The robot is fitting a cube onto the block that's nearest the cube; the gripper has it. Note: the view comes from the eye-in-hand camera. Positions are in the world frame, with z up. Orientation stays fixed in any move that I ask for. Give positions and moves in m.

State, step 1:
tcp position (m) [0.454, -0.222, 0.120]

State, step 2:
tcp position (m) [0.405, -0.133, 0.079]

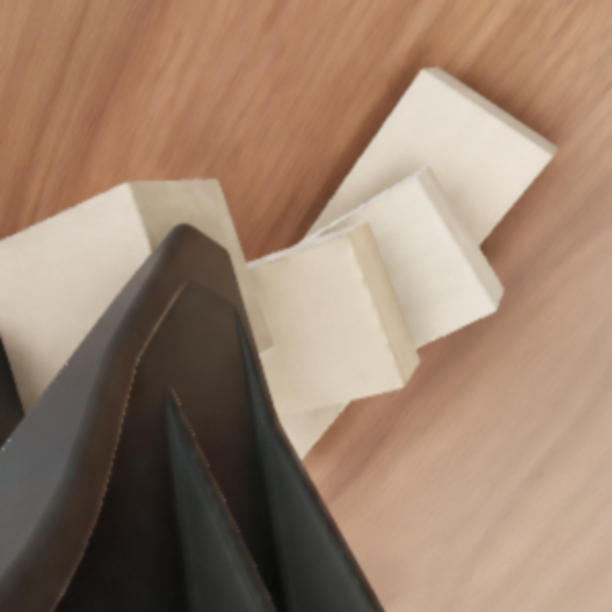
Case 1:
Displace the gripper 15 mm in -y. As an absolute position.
[0.405, -0.148, 0.079]

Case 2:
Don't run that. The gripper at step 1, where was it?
[0.454, -0.222, 0.120]

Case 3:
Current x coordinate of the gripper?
0.405 m
